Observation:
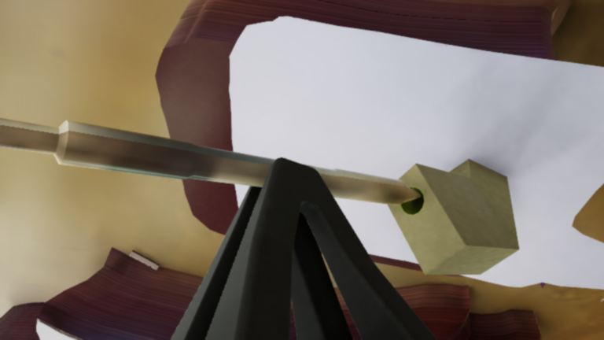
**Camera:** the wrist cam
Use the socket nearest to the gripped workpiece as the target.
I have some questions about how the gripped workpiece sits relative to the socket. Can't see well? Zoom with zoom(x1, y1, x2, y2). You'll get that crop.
zoom(360, 140, 460, 240)
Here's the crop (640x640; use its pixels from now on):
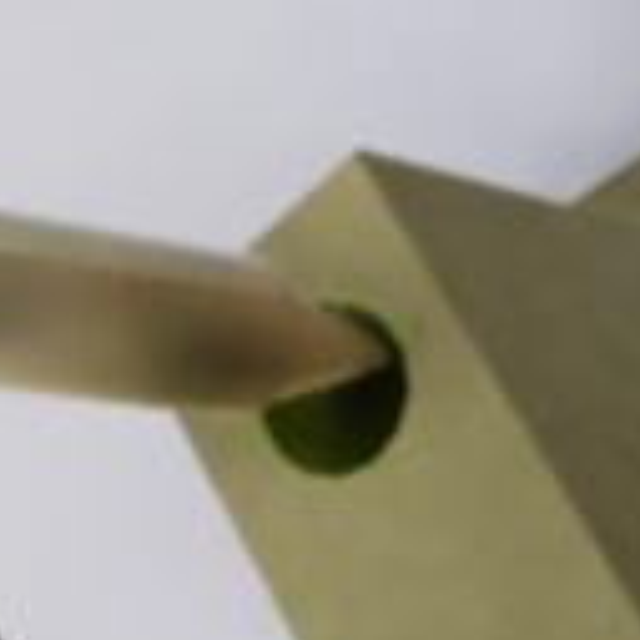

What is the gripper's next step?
Tilt the gripped workpiece's tail end 3° nearer to the camera, pivoting on its leading end. Shift the gripped workpiece 2.4 mm toward the bottom of the picture and 3.7 mm further from the camera. Then guide it straight in.

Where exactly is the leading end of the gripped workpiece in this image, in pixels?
[381, 358]

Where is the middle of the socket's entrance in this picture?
[332, 389]

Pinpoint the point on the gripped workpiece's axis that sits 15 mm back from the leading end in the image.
[217, 333]

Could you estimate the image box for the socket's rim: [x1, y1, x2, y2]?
[260, 302, 407, 477]

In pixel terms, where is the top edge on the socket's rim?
[348, 301]

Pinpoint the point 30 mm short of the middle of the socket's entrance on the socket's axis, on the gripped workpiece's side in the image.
[10, 332]

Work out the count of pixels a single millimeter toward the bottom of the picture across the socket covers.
16.2

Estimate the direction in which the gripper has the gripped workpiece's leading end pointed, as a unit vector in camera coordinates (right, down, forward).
[0.79, 0.13, 0.60]

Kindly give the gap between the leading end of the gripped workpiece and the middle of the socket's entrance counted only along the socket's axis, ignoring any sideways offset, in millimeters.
0.8

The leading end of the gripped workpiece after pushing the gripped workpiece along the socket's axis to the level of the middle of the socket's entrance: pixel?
[389, 359]

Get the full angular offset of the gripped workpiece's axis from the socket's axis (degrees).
4
